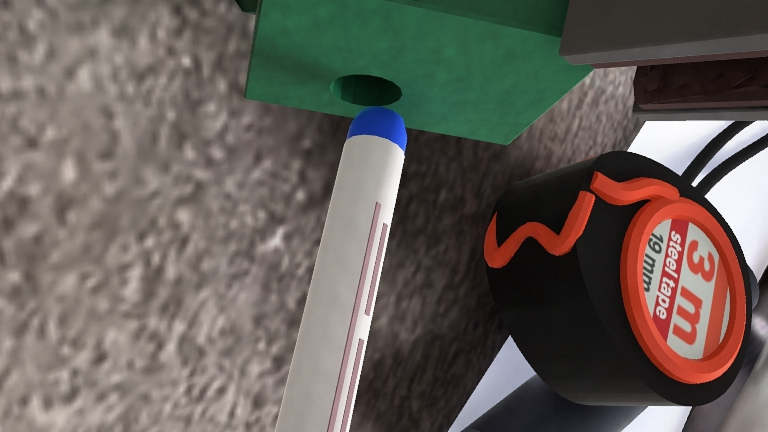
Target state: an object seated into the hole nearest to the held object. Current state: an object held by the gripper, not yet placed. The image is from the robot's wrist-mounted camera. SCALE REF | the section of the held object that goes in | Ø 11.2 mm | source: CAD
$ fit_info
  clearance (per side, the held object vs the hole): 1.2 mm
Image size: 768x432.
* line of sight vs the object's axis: 59°
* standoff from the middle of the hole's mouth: 2.9 mm
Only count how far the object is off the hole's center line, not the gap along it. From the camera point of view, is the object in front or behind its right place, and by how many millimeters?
Behind, 2.0 mm
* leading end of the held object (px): [383, 111]
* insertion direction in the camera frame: [0.09, -0.96, 0.28]
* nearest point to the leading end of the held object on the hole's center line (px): [364, 105]
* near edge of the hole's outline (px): [367, 74]
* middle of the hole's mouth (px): [366, 91]
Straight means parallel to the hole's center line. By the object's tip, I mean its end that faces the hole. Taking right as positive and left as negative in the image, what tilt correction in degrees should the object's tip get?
-6°
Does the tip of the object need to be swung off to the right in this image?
No.
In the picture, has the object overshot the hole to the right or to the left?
It has overshot to the right.
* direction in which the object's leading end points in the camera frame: [0.19, -0.90, 0.40]
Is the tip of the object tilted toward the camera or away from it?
away
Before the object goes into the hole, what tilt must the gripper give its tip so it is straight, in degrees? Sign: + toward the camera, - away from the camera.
+8°
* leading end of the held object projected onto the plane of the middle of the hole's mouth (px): [384, 97]
